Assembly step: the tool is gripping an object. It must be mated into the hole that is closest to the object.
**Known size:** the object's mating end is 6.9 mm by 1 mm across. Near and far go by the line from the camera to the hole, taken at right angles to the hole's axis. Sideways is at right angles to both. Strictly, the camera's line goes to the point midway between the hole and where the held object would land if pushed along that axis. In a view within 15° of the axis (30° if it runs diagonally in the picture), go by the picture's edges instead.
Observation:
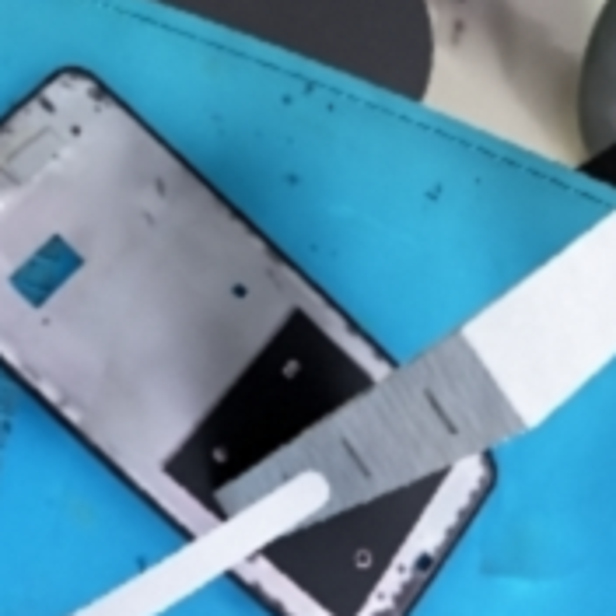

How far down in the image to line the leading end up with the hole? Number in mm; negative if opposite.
-0.2
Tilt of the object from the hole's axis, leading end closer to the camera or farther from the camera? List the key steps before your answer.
If it were straight, the object would be seen about 66° from end-on
It's seen about 69° from end-on
Its back end leans 69 - 66 = 3° farther from the camera, so its leading end points closer to the camera
=> Closer
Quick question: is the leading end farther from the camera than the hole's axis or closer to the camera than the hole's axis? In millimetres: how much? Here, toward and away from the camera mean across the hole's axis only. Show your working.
Leading end at [324, 480], hole at [355, 457]
Gap along the axis ≈ 5.6 mm
Pushed straight in, it lands at [348, 463]
Its miss has a component of 8.8 px farther from the camera
Scale that way ≈ 2.58 px/mm
Offset = 8.8 / 2.58 = 3.4 mm
=> Farther, 3.4 mm
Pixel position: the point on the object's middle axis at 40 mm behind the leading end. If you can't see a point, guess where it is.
[128, 606]
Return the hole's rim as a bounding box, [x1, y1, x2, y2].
[340, 437, 370, 477]
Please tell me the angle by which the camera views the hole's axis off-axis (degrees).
63°
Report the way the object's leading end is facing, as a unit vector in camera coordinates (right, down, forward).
[0.83, -0.44, 0.34]
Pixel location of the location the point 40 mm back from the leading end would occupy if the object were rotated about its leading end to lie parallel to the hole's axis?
[134, 611]
